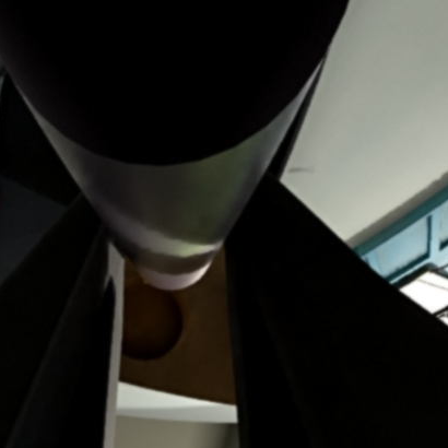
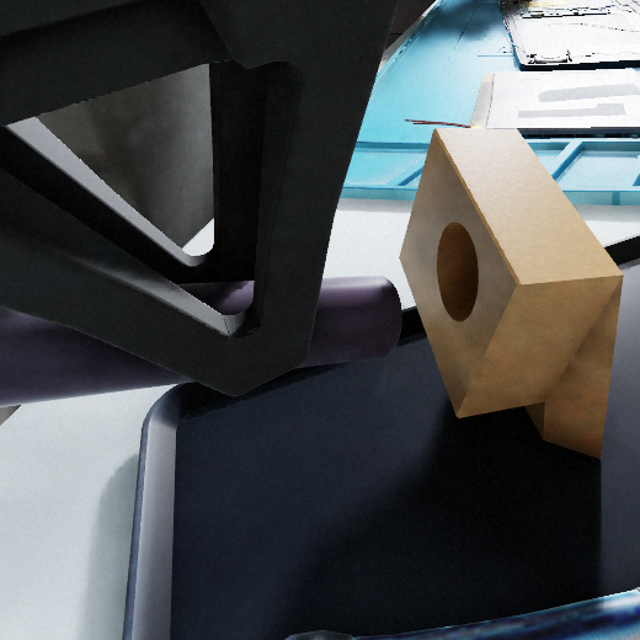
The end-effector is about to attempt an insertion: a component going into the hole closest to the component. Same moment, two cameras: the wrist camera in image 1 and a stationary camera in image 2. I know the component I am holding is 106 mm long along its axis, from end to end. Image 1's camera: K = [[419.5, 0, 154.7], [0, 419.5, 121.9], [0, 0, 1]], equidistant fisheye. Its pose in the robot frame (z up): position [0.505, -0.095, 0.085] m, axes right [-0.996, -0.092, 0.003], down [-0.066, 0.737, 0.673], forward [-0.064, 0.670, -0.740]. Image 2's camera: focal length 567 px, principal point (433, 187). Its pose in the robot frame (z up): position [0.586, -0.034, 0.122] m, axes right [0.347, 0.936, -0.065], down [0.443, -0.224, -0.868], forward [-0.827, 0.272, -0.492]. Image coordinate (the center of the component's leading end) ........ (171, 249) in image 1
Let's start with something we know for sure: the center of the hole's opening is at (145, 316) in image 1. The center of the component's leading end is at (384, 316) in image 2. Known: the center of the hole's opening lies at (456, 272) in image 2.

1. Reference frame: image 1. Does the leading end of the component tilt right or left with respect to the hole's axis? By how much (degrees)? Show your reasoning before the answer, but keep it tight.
Leading end at (171, 249)
50 mm back along its center line: (169, 165)
If it were straight, that would be at (226, 117)
The difference has a component of 58.5 px left
At about 9.09 px/mm, that's 58.5 / 9.09 = 6.4 mm
Its rear end leans asin(6.4 / 50) = 7° that way, so its leading end points right
=> 7 deg right
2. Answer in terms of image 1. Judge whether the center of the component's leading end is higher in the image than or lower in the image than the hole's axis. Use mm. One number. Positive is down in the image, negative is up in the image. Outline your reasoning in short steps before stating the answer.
Leading end at (171, 249), hole at (145, 316)
Gap along the axis ≈ 12.7 mm
Pushed straight in, it lands at (164, 264)
Its miss has a component of 51.9 px up in the image
Scale that way ≈ 4.01 px/mm
Offset = 51.9 / 4.01 = 12.9 mm
=> -12.9
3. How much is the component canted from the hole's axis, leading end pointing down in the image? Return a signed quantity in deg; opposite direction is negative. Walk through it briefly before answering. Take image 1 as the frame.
Leading end at (171, 249)
50 mm back along its center line: (169, 165)
If it were straight, that would be at (226, 117)
The difference has a component of 47.4 px down in the image
At about 7.88 px/mm, that's 47.4 / 7.88 = 6.0 mm
Its rear end leans asin(6.0 / 50) = 7° that way, so its leading end points up in the image
=> -7
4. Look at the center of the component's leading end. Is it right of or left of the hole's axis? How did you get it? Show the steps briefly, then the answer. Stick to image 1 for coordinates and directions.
Leading end at (171, 249), hole at (145, 316)
Gap along the axis ≈ 12.7 mm
Pushed straight in, it lands at (164, 264)
Its miss has a component of 19.4 px right
Scale that way ≈ 4.19 px/mm
Offset = 19.4 / 4.19 = 4.6 mm
=> right
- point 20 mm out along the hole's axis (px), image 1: (152, 302)
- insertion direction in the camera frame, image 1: [-0.09, 0.56, 0.82]
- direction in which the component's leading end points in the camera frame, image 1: [0.04, 0.46, 0.89]
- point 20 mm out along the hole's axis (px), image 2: (362, 280)
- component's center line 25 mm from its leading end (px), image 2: (267, 327)
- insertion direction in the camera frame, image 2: [0.93, -0.02, 0.38]
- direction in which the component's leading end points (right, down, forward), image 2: [0.85, 0.04, 0.53]
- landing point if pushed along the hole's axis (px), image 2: (439, 310)
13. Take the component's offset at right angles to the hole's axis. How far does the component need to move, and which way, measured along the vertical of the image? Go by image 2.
7.5 mm toward the top
